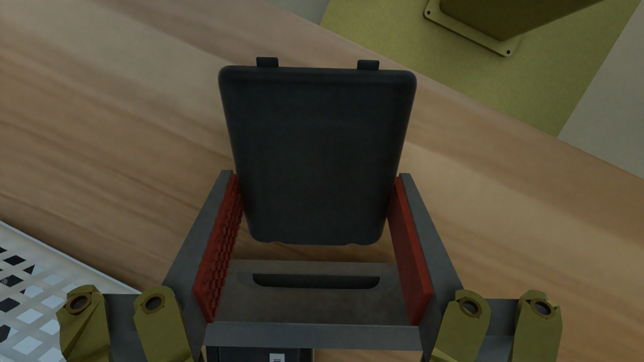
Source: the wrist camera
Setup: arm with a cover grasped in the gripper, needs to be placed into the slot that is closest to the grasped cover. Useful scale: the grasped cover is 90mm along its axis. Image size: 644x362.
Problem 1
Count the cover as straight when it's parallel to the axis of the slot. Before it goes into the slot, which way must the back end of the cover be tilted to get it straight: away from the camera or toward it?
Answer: The back end must be tilted 3° away from the camera.

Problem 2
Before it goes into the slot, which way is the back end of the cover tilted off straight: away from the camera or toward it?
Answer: The back end is tilted 3° toward the camera.

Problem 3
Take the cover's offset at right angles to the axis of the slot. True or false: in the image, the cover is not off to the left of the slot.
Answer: False

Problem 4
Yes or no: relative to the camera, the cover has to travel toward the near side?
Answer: Yes
